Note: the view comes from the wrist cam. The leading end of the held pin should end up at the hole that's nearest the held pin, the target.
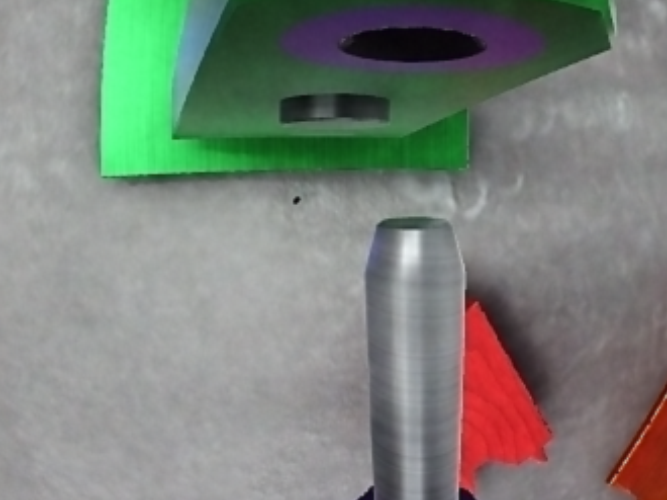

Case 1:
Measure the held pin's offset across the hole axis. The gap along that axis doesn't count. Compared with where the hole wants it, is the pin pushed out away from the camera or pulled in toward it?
Pushed out
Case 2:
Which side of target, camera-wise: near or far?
Far.
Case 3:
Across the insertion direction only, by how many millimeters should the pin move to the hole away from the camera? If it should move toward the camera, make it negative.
-4.6 mm
